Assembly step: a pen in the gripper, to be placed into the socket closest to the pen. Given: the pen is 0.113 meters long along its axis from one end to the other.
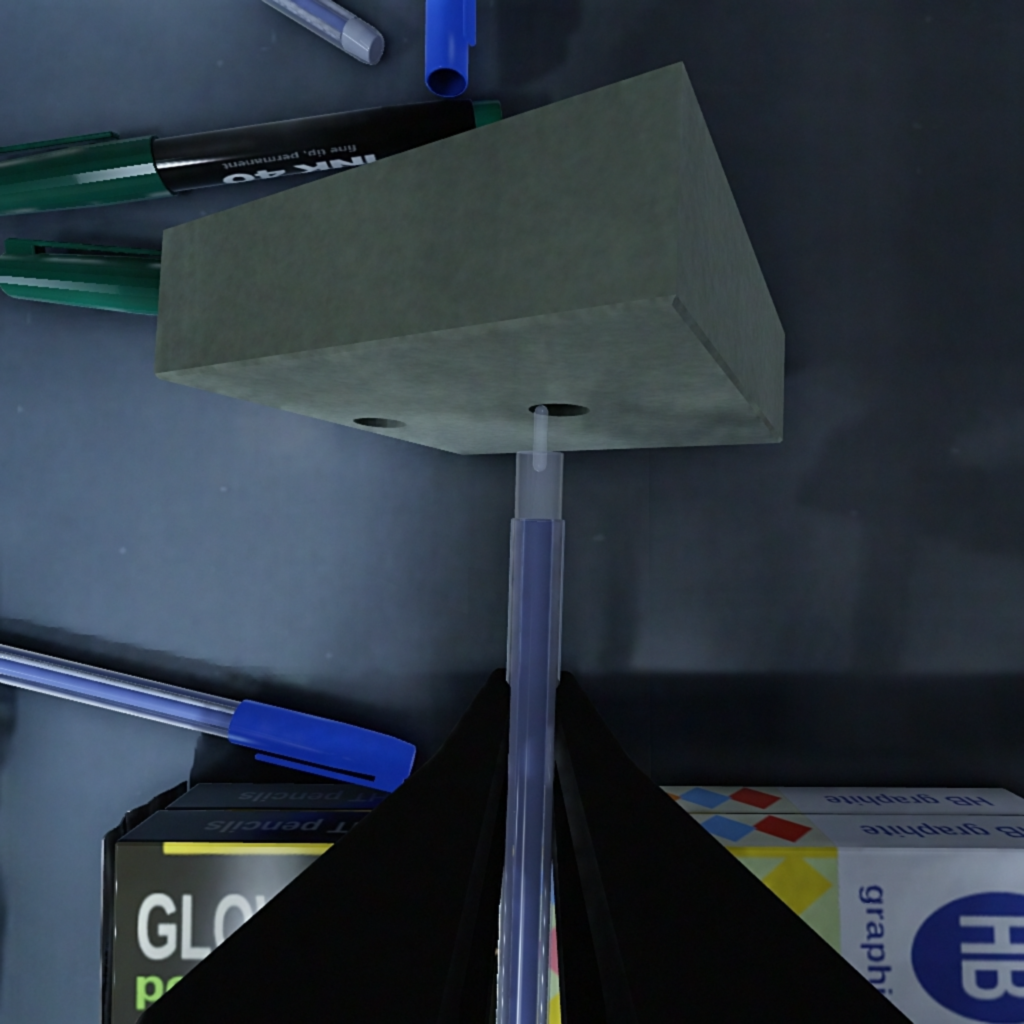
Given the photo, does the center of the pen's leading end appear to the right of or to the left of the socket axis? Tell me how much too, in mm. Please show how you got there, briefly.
Leading end at [541, 405], socket at [559, 410]
Gap along the axis ≈ 0.2 mm
Pushed straight in, it lands at [541, 404]
Its miss has a component of 17.7 px to the left
Scale that way ≈ 6.07 px/mm
Offset = 17.7 / 6.07 = 2.9 mm
So: Left, 2.9 mm
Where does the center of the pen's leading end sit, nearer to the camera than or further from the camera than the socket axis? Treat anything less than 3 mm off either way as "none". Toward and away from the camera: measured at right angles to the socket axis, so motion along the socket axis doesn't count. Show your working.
Leading end at [541, 405], socket at [559, 410]
Gap along the axis ≈ 0.2 mm
Pushed straight in, it lands at [541, 404]
Its miss has a component of 5.7 px nearer to the camera
Scale that way ≈ 1.28 px/mm
Offset = 5.7 / 1.28 = 4.5 mm
So: Nearer
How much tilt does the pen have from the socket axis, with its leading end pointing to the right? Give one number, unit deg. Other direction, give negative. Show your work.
Leading end at [541, 405]
50 mm back along its center line: [532, 713]
If it were straight, that would be at [529, 718]
The difference has a component of 2.0 px to the right
At about 6.25 px/mm, that's 2.0 / 6.25 = 0.3 mm
Its rear end leans asin(0.3 / 50) = 0° that way
So: 0
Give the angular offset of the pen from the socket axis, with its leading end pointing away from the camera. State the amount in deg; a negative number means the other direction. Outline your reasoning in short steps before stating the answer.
Leading end at [541, 405]
50 mm back along its center line: [532, 713]
If it were straight, that would be at [529, 718]
The difference has a component of 4.8 px further from the camera
At about 1.67 px/mm, that's 4.8 / 1.67 = 2.9 mm
Its rear end leans asin(2.9 / 50) = 3° that way, so its leading end points nearer to the camera
So: -3
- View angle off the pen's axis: 81°
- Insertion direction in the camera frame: [0.04, -1.00, 0.05]
